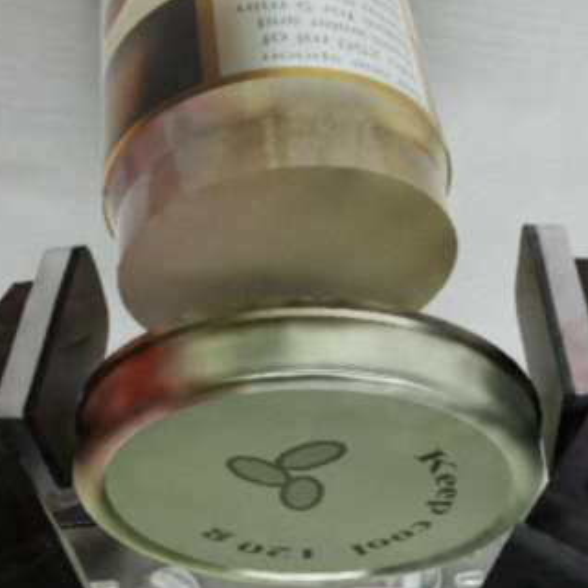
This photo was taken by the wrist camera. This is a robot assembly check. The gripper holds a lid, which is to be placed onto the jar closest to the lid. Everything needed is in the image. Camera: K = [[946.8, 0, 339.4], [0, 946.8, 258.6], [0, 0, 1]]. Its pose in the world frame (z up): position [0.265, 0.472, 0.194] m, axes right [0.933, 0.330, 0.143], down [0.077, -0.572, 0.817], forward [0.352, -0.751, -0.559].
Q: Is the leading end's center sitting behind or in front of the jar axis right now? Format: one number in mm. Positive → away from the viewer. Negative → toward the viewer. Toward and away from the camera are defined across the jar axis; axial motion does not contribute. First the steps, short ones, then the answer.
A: Leading end at (310, 435), jar at (290, 276)
Gap along the axis ≈ 39.3 mm
Pushed straight on, it lands at (284, 242)
Its miss has a component of 34.5 px toward the viewer
Scale that way ≈ 2.93 px/mm
Offset = 34.5 / 2.93 = 11.8 mm
So: -11.8

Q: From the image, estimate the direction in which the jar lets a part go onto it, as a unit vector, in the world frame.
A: [0.00, 0.00, -1.00]

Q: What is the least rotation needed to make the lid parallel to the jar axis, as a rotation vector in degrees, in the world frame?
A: [3, 9, 0]

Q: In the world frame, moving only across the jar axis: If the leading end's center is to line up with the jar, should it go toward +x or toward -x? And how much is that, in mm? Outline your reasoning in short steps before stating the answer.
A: Move to the right ≈ 0.4 mm, along [0.93, 0.36, 0.00]
Move away from the viewer ≈ 11.8 mm, along [0.36, -0.93, 0.00]
x: 0.4 × 0.93 + 11.8 × 0.36 = 4.6 mm
So: 4.6 mm +x

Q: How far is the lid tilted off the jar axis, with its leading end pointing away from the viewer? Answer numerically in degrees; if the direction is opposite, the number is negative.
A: 6

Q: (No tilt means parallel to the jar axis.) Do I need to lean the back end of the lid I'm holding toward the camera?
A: No.

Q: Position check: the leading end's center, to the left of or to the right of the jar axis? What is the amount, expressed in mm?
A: 0.4 mm left
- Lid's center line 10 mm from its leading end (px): (310, 492)
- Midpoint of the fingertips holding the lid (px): (310, 238)
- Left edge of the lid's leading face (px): (84, 444)
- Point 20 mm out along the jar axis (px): (303, 365)
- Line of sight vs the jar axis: 57°
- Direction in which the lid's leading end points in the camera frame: [-0.01, -0.77, 0.64]
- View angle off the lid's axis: 61°
